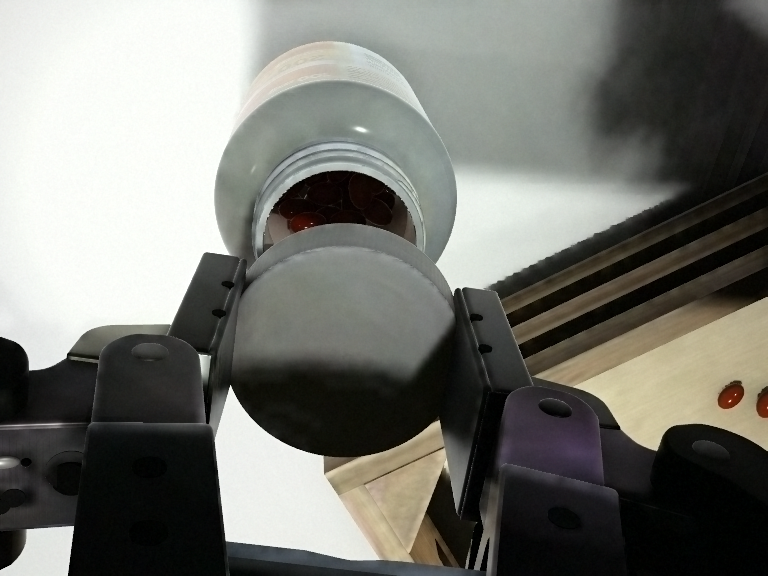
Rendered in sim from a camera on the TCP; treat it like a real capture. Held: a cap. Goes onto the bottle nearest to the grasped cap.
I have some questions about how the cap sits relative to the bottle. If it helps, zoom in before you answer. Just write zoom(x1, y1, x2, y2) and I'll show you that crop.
zoom(100, 10, 520, 430)
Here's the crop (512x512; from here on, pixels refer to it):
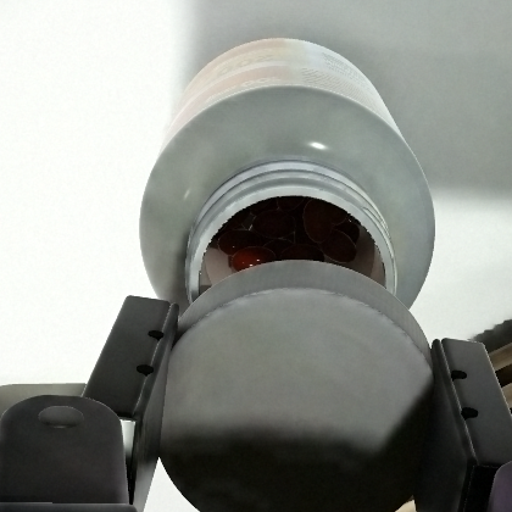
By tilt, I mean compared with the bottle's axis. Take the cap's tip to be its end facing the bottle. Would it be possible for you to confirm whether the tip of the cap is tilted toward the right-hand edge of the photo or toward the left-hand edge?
It is tilted toward the right-hand edge.
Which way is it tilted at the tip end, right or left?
right
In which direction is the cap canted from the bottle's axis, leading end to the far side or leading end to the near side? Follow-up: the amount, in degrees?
far side, 0.6 degrees
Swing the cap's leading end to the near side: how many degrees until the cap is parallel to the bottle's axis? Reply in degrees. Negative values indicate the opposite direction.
0.6
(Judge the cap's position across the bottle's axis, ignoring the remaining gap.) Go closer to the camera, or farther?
Closer.
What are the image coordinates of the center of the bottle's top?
(292, 286)
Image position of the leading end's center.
(298, 389)
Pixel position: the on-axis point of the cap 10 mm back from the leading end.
(297, 422)
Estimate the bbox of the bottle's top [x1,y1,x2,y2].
[189, 186, 394, 378]
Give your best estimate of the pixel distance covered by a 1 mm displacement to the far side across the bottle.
5.6
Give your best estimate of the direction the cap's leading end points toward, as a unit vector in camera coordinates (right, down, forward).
[-0.02, -0.40, 0.92]
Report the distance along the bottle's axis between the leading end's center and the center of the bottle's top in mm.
28.1 mm
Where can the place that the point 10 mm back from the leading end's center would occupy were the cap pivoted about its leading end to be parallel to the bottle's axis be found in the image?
(301, 422)
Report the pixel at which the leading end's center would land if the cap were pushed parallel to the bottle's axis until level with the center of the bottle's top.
(293, 316)
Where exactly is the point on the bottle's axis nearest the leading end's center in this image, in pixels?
(298, 355)
